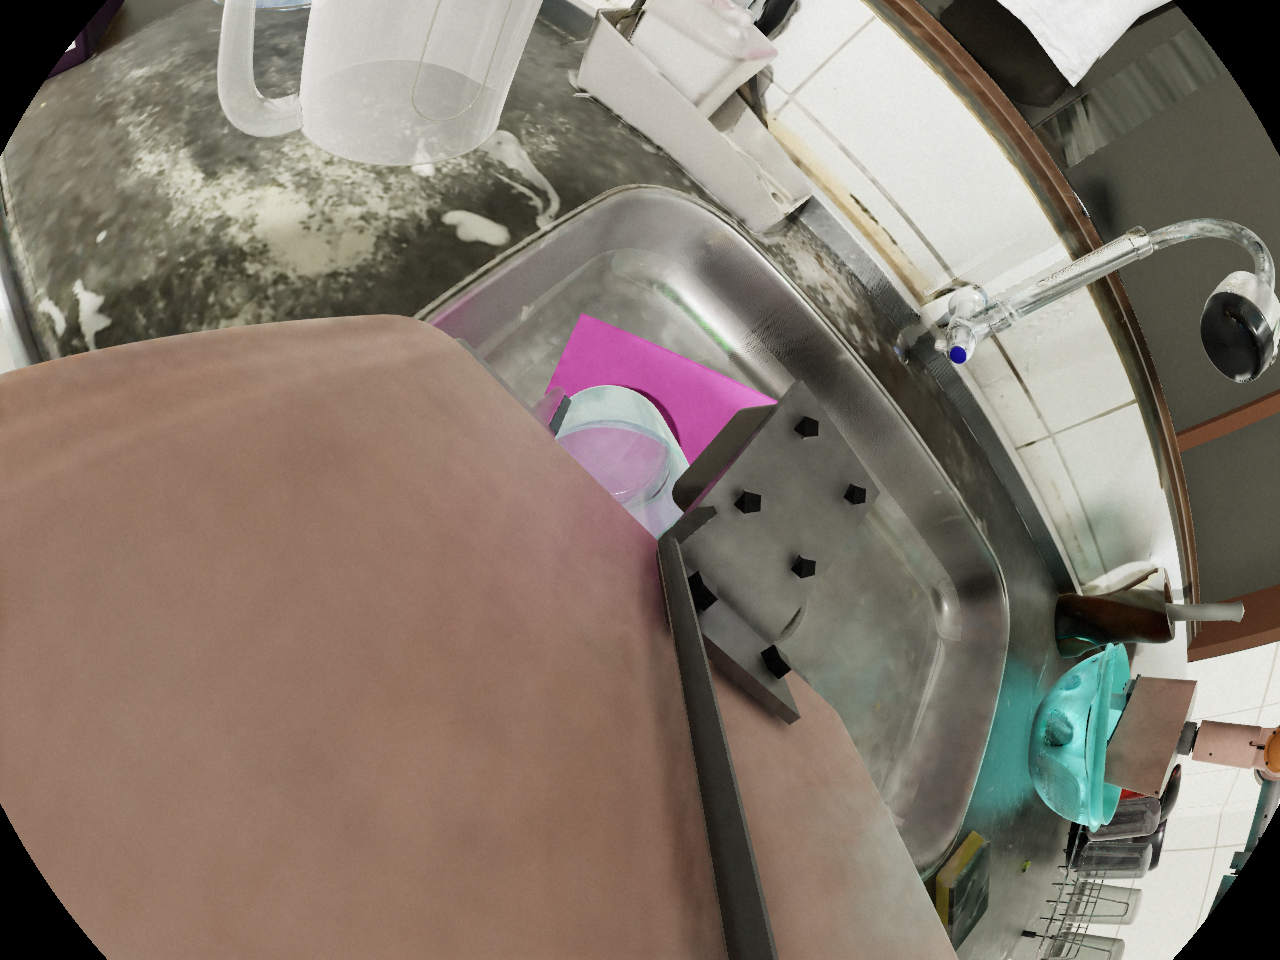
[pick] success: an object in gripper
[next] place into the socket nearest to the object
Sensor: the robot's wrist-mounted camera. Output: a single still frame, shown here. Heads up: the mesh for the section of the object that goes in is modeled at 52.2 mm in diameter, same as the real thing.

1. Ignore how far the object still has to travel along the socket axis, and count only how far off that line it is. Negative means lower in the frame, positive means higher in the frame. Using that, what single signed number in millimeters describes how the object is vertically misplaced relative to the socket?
+3.2 mm
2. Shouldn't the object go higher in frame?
No
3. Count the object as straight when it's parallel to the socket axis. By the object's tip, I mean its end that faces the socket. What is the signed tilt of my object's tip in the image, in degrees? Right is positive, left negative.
-11°
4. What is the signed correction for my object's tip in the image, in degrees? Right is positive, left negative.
11°
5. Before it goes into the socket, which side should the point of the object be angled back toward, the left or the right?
It should be angled back toward the right.
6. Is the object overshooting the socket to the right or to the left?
left
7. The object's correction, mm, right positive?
0.9 mm
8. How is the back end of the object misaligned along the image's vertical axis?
Tilted down
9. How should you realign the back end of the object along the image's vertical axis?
Tilt it up
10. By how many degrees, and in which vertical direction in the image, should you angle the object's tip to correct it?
16° down
